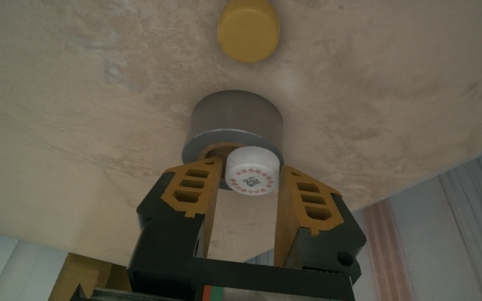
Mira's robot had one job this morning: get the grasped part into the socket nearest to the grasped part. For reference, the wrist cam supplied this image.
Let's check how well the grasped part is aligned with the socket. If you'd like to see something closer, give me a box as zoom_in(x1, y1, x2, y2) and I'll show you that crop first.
zoom_in(170, 70, 350, 250)
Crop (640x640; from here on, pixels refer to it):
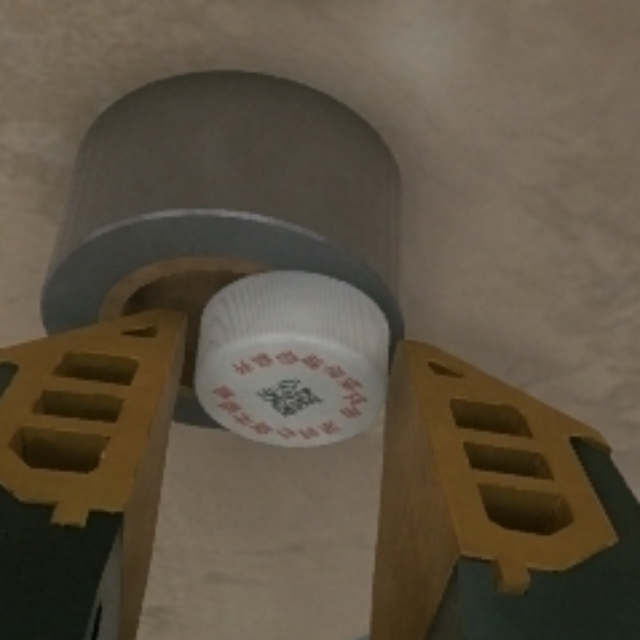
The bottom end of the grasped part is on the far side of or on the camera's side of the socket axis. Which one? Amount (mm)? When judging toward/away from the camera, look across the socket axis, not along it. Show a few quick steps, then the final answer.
Leading end at [294, 332], socket at [221, 336]
Gap along the axis ≈ 0.5 mm
Pushed straight in, it lands at [294, 329]
Its miss has a component of 13.7 px towards the camera
Scale that way ≈ 3.61 px/mm
Offset = 13.7 / 3.61 = 3.8 mm
So: 3.8 mm to the camera's side
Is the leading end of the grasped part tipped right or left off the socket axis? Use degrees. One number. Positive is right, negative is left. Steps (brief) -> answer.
Leading end at [294, 332]
10 mm back along its center line: [290, 382]
If it were straight, that would be at [290, 383]
The difference has a component of 0.6 px left
At about 6.4 px/mm, that's 0.6 / 6.4 = 0.1 mm
Its back end leans asin(0.1 / 10) = 1° that way, so its leading end points right
So: 1
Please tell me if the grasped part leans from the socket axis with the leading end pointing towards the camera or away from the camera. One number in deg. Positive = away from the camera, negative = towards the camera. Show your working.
Leading end at [294, 332]
10 mm back along its center line: [290, 382]
If it were straight, that would be at [290, 383]
The difference has a component of 1.0 px towards the camera
At about 3.58 px/mm, that's 1.0 / 3.58 = 0.3 mm
Its back end leans asin(0.3 / 10) = 2° that way, so its leading end points away from the camera
So: 2
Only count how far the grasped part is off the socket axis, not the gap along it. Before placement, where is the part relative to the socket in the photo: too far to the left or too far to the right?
It's too far to the right.
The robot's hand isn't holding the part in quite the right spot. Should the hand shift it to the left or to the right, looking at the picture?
It should shift it to the left.
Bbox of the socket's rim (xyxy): [118, 270, 323, 393]
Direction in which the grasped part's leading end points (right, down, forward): [0.09, -0.76, 0.65]
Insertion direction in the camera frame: [0.08, -0.78, 0.62]
